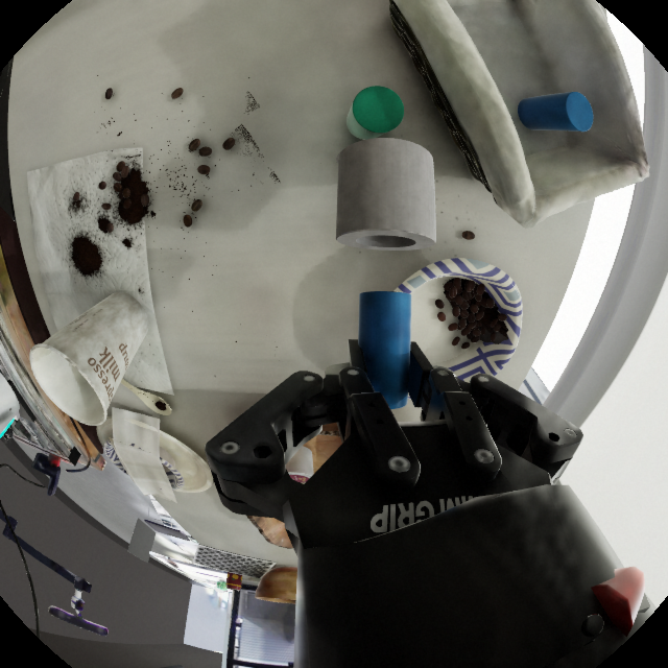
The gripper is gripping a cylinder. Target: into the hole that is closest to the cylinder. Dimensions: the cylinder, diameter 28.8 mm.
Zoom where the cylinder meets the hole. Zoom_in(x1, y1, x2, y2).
zoom_in(250, 170, 510, 430)
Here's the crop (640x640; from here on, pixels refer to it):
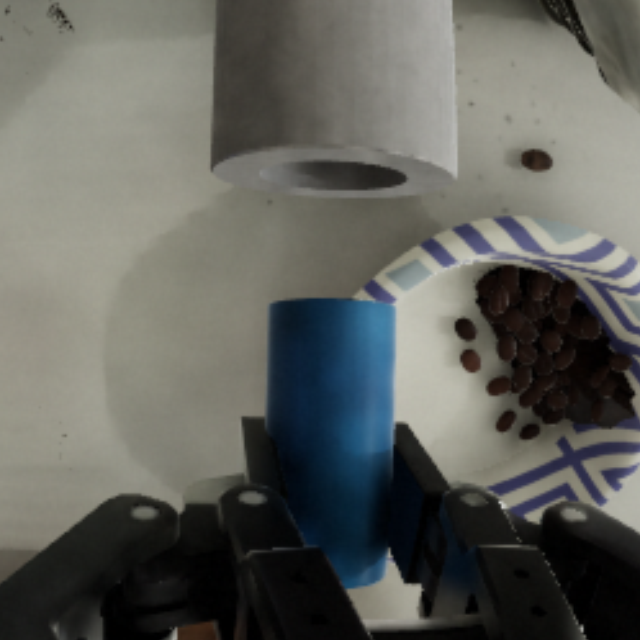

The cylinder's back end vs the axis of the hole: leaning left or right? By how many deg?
1° right

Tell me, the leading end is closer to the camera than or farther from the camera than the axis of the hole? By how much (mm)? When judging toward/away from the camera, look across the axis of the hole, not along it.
Can't tell exactly from this view: somewhere between 3.0 mm closer and 9.0 mm farther. I'd look again from closer, or from another side.

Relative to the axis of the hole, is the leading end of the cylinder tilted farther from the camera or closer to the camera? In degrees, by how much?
5° farther

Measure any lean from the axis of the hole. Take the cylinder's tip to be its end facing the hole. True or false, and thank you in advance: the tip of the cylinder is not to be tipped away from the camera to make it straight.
True

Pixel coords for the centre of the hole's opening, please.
[333, 176]

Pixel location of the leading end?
[332, 305]

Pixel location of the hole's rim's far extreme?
[333, 190]

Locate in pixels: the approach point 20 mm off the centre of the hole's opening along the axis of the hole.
[331, 266]

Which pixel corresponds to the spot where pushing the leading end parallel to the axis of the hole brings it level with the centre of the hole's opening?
[335, 179]

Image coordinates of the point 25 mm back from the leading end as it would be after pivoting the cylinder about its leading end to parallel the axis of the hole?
[327, 417]
